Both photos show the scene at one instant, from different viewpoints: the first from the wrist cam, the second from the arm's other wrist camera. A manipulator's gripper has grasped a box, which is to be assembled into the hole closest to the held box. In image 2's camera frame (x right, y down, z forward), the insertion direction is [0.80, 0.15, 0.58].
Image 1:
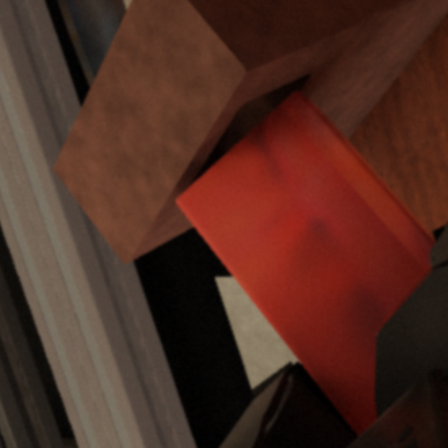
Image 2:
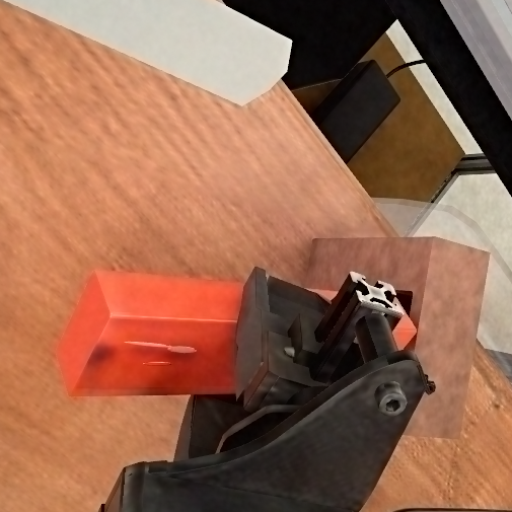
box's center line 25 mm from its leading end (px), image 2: (319, 341)
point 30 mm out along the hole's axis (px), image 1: (352, 275)
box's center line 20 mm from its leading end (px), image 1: (317, 239)
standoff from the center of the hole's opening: 2.6 mm
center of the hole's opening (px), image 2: (386, 339)
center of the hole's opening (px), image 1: (242, 141)
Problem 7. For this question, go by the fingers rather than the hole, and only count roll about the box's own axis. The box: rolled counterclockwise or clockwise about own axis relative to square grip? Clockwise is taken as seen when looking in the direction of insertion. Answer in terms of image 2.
clockwise
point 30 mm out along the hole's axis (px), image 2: (305, 325)
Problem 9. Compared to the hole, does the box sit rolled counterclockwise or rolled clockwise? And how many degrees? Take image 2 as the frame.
42° clockwise
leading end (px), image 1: (247, 150)
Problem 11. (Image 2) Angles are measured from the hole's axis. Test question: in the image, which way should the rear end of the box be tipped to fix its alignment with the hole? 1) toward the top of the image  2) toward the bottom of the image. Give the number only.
1
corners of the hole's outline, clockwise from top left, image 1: (241, 104), (312, 71), (243, 172), (175, 207)
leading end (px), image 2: (383, 344)
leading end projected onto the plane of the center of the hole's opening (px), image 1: (238, 139)
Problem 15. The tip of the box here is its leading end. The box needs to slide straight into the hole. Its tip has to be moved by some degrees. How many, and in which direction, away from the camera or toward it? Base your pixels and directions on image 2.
6 degrees, toward the camera.
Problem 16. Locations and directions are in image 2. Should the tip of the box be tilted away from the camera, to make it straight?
No
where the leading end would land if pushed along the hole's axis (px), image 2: (389, 345)
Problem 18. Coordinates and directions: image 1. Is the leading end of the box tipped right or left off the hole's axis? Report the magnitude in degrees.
1° right
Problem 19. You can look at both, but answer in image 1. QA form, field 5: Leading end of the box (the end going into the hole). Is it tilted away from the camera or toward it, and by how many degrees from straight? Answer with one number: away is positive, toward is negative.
8°
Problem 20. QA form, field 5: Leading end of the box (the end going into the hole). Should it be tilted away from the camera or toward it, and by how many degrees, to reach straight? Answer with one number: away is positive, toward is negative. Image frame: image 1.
-8°
